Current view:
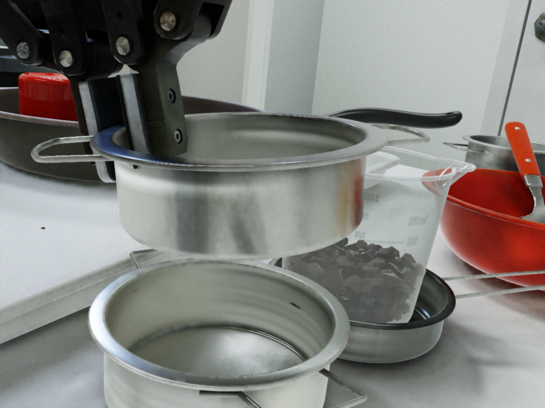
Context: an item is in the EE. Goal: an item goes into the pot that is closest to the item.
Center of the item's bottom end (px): (243, 214)
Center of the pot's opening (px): (223, 306)
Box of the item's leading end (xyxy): [122, 182, 361, 263]
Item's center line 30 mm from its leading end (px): (241, 131)
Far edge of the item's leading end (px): (244, 182)
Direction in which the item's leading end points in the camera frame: [0.00, 0.95, 0.31]
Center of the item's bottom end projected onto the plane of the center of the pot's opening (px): (235, 310)

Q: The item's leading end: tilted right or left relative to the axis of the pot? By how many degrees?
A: Right, 6°

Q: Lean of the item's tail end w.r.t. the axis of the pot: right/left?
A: Left

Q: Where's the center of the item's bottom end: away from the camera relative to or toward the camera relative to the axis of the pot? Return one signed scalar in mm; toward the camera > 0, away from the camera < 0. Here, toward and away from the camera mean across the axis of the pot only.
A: +2.9

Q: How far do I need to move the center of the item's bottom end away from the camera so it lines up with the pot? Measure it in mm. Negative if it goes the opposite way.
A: +2.9

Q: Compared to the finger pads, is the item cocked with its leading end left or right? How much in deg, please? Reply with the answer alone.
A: Left, 9°

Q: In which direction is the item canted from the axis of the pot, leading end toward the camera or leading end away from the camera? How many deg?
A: Away, 1°

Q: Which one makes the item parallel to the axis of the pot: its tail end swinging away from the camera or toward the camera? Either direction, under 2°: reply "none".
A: none

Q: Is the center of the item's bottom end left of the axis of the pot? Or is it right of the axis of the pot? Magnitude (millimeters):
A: Right, 4.8 mm

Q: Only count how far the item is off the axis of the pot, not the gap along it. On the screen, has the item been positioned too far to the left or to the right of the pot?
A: It has been positioned too far to the right.
